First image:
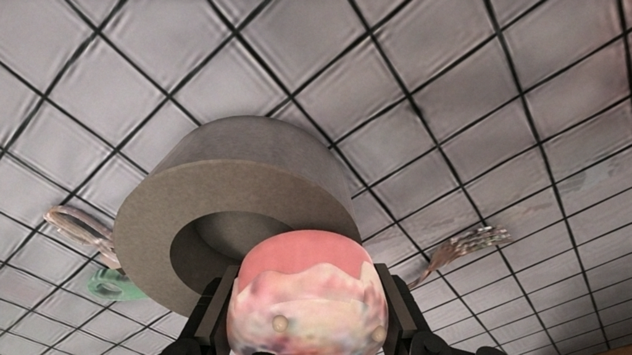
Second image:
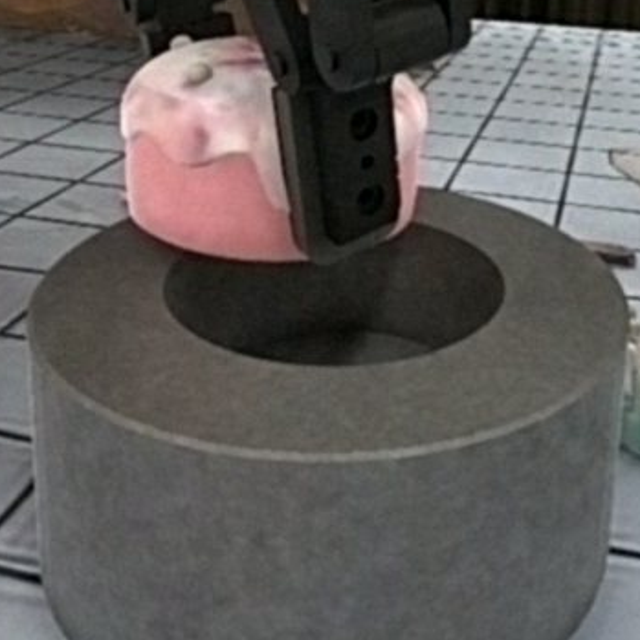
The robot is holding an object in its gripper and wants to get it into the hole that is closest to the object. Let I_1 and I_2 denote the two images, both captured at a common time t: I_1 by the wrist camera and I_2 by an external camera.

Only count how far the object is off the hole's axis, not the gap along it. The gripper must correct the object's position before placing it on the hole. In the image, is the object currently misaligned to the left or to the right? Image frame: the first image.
To the right
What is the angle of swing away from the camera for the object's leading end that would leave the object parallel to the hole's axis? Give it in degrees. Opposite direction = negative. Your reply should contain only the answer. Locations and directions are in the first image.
3
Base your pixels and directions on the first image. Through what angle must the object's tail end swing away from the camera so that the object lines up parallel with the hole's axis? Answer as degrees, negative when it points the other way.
-3
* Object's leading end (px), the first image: [307, 272]
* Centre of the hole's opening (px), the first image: [243, 265]
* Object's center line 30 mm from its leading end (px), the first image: [308, 337]
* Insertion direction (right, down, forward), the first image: [-0.04, -0.53, 0.85]
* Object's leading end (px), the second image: [273, 211]
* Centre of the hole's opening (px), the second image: [336, 276]
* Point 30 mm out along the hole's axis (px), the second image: [339, 136]
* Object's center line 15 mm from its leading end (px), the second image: [276, 148]
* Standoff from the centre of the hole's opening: 3 mm
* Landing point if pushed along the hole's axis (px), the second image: [273, 223]
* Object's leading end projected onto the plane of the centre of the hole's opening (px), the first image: [307, 267]
